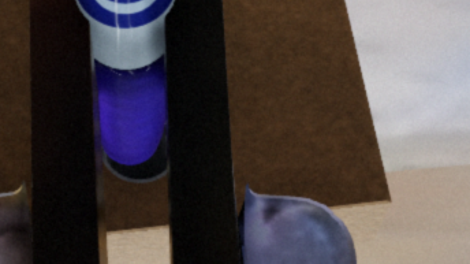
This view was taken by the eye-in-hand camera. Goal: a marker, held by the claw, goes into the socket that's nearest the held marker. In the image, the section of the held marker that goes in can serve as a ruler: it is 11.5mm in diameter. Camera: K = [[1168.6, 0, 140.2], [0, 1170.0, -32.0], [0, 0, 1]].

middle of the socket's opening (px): (140, 143)
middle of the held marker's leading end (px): (130, 136)
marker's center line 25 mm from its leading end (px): (128, 79)
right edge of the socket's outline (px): (177, 141)
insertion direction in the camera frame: [0.02, 0.52, 0.86]
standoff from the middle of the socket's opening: 0.018 m
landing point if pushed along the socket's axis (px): (132, 176)
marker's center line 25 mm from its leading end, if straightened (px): (125, 66)
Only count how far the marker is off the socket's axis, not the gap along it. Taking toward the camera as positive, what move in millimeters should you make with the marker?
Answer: -6 mm
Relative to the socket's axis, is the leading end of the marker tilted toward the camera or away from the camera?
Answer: away
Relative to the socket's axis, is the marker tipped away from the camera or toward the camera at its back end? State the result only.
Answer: toward
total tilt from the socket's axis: 5 degrees
